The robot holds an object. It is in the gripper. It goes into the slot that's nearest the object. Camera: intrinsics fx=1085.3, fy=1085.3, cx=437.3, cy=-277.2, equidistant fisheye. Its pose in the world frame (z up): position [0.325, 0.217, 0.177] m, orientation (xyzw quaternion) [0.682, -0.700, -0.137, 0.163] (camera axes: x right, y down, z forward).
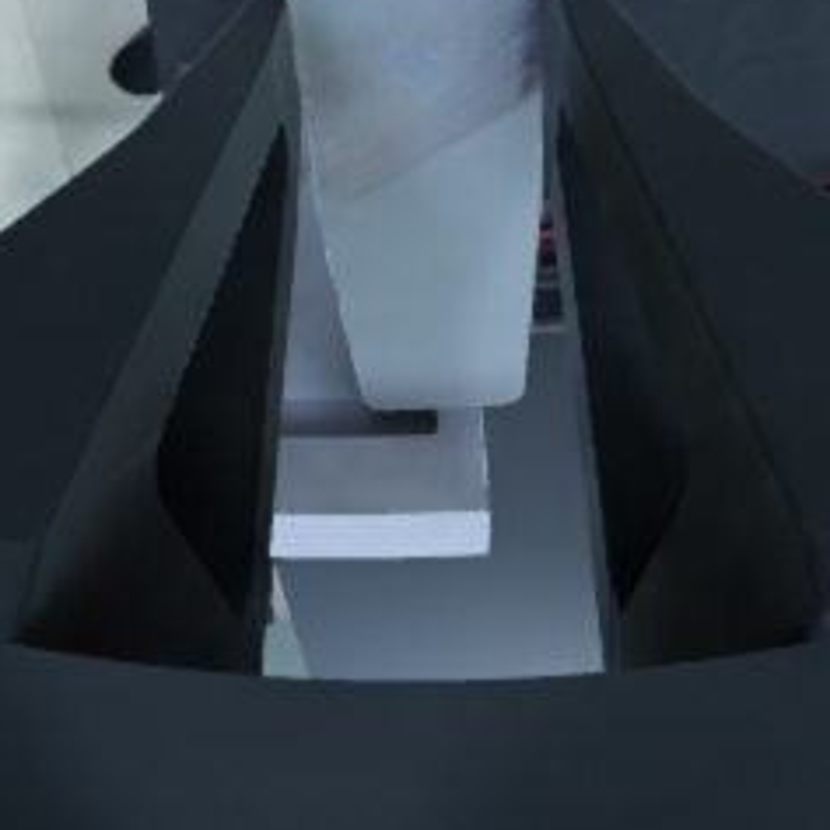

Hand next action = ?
Swing the object's back end 3° away from the viewer, pivoting on its leading end. Move the object 15 mm to the left. Then push it straight in.
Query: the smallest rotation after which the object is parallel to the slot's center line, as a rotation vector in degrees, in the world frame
[0, 3, 0]
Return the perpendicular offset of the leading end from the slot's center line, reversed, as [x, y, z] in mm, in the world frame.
[0.0, 14.7, 1.7]
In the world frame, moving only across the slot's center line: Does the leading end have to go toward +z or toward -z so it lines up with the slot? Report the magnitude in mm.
+z, 2 mm
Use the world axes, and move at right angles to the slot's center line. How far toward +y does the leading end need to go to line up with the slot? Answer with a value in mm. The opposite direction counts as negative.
+15
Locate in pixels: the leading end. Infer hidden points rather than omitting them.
(440, 400)
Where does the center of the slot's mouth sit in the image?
(347, 417)
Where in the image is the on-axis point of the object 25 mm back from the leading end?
(436, 324)
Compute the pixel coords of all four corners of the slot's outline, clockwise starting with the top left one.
(259, 398), (436, 397), (438, 434), (256, 436)
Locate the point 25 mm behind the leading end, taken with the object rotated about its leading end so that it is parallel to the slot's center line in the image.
(437, 316)
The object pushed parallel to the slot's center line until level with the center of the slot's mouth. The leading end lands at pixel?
(440, 406)
